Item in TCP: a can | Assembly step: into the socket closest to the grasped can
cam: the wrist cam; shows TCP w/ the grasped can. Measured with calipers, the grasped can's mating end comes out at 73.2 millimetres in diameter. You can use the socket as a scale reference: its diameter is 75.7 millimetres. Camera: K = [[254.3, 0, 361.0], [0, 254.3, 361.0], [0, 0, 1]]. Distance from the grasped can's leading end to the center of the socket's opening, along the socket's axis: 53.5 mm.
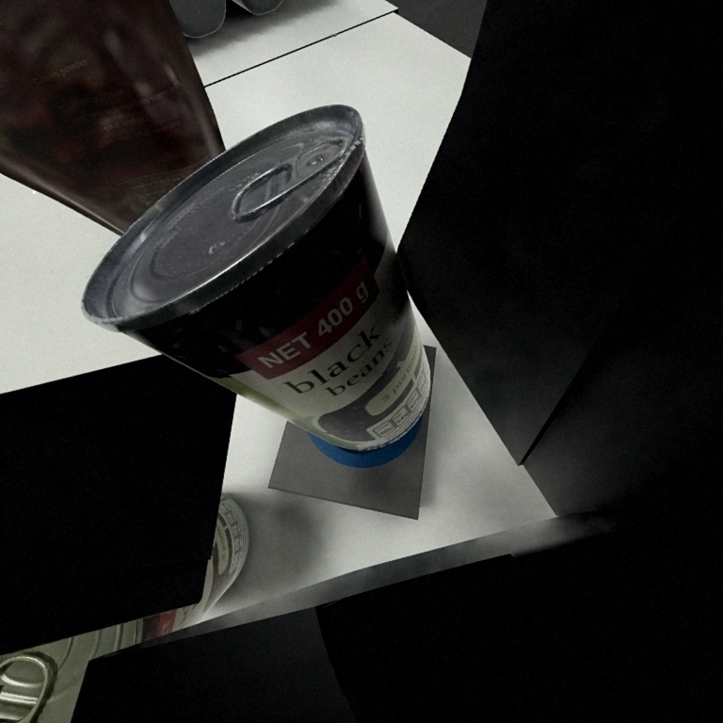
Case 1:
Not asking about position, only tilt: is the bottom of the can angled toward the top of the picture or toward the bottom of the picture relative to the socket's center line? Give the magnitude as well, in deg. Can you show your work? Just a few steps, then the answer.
Bottom at (365, 385)
50 mm back along its center line: (325, 334)
If it were straight, that would be at (374, 354)
The difference has a component of 24.0 px toward the top of the picture
At about 2.31 px/mm, that's 24.0 / 2.31 = 10.4 mm
Its back end leans asin(10.4 / 50) = 12° that way, so its bottom points toward the bottom of the picture
Final answer: 12° down
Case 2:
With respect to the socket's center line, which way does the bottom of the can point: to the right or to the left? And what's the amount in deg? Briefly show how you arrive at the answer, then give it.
Bottom at (365, 385)
50 mm back along its center line: (325, 334)
If it were straight, that would be at (374, 354)
The difference has a component of 49.5 px to the left
At about 2.51 px/mm, that's 49.5 / 2.51 = 19.7 mm
Its back end leans asin(19.7 / 50) = 23° that way, so its bottom points to the right
Final answer: 23° right
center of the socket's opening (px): (363, 402)
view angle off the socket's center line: 10°
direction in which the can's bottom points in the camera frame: [0.35, 0.49, 0.79]
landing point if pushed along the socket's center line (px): (361, 402)
